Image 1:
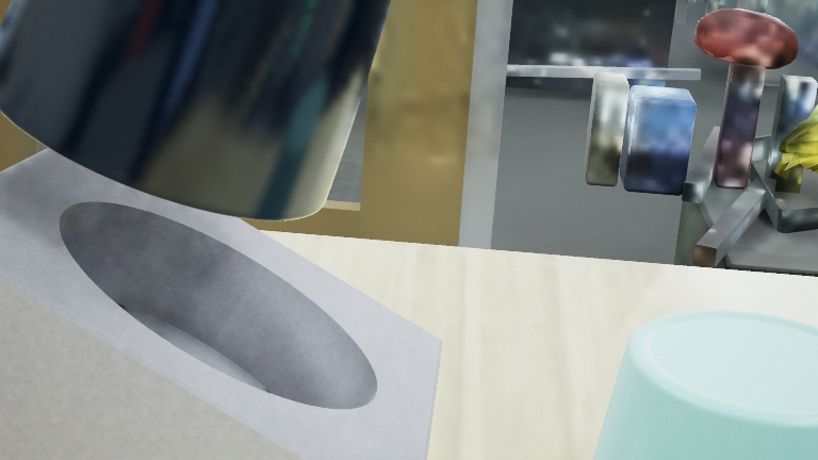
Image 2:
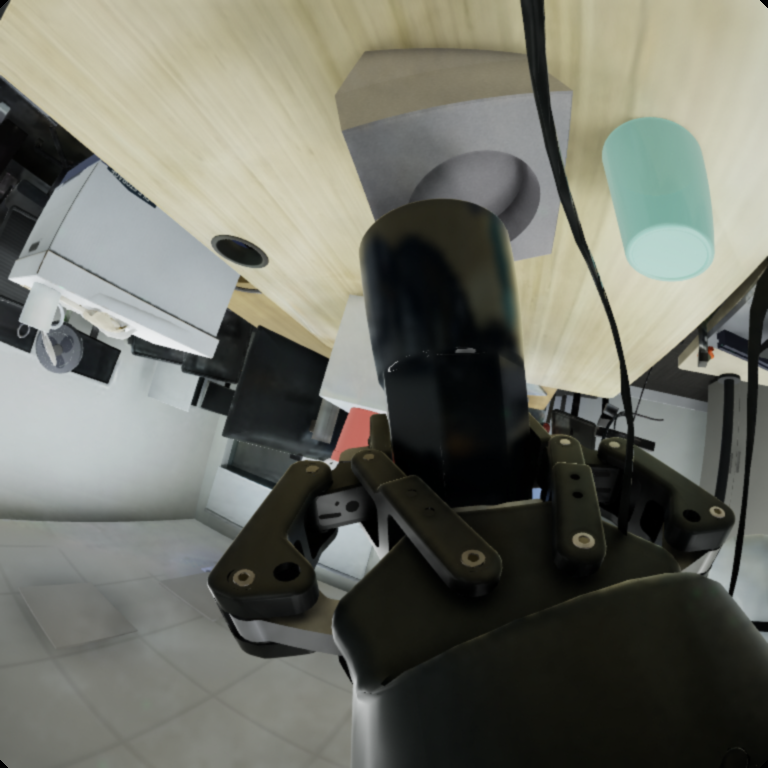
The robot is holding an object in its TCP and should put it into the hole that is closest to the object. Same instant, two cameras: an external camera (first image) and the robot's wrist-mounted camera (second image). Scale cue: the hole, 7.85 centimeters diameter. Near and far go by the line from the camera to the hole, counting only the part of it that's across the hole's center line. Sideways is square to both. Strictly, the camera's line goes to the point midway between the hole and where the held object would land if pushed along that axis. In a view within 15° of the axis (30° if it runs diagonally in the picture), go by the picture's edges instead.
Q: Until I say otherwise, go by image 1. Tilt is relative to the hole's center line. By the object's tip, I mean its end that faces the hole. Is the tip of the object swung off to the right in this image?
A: Yes.
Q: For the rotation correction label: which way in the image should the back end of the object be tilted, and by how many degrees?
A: Right, 8°
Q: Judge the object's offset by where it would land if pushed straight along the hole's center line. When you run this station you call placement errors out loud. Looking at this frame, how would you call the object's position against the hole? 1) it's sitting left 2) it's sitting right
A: 1
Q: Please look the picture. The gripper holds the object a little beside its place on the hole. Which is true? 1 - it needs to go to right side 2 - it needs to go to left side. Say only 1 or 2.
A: 1
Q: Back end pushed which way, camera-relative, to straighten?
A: Away from the camera.
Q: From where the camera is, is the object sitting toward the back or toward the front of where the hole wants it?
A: back
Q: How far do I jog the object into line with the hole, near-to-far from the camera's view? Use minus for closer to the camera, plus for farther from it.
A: -2 mm
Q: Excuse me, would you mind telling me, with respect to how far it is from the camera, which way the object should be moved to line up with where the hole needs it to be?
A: Nearer the camera
